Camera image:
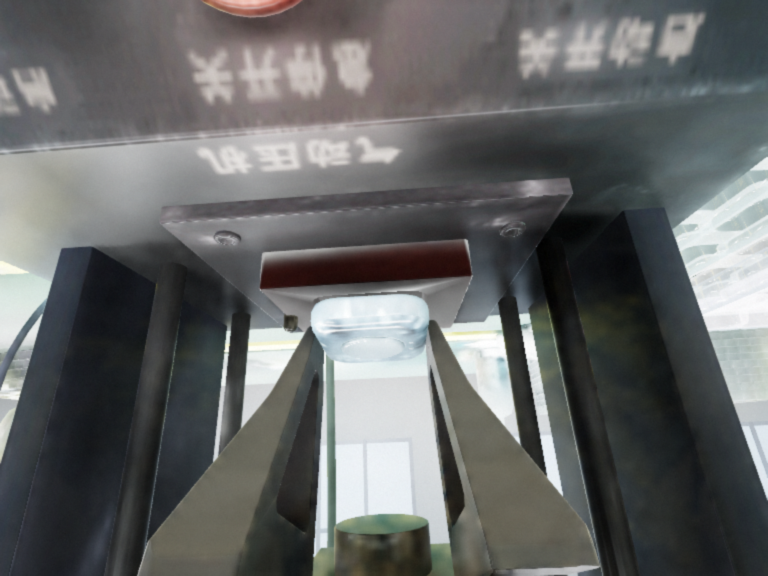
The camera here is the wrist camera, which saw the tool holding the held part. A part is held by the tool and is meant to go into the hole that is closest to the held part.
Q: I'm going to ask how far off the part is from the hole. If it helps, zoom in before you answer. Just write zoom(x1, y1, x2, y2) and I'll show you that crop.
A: zoom(150, 100, 520, 470)
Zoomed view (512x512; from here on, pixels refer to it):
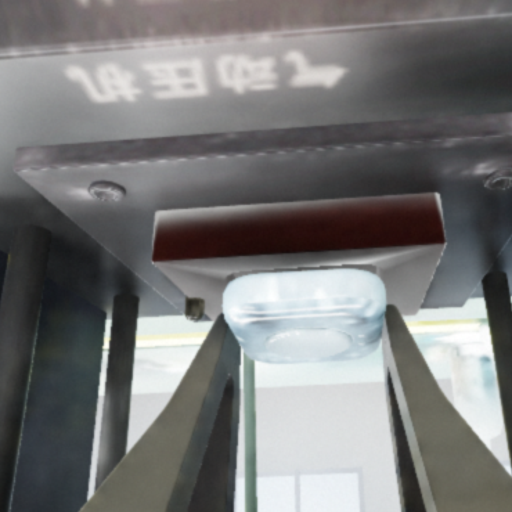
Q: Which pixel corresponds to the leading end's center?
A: [307, 305]
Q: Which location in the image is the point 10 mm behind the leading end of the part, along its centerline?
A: [308, 341]
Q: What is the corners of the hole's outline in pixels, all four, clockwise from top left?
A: [219, 272], [384, 262], [377, 310], [252, 317]
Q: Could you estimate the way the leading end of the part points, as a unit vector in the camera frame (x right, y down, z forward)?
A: [-0.04, -0.89, 0.46]
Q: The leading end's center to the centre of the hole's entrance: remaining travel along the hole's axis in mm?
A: 13.5 mm
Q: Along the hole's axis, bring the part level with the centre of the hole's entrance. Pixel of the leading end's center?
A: [306, 257]
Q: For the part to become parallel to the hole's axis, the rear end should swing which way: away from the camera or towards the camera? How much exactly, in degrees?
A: away, 7°
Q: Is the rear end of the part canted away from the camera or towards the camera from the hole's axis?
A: towards
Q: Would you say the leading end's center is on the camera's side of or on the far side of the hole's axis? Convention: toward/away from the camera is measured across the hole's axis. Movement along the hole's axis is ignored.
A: camera's side
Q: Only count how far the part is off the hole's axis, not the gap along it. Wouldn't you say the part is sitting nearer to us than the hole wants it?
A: Yes
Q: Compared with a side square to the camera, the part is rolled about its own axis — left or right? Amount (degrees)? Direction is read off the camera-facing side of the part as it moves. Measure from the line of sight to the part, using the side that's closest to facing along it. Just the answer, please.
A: left, 4°
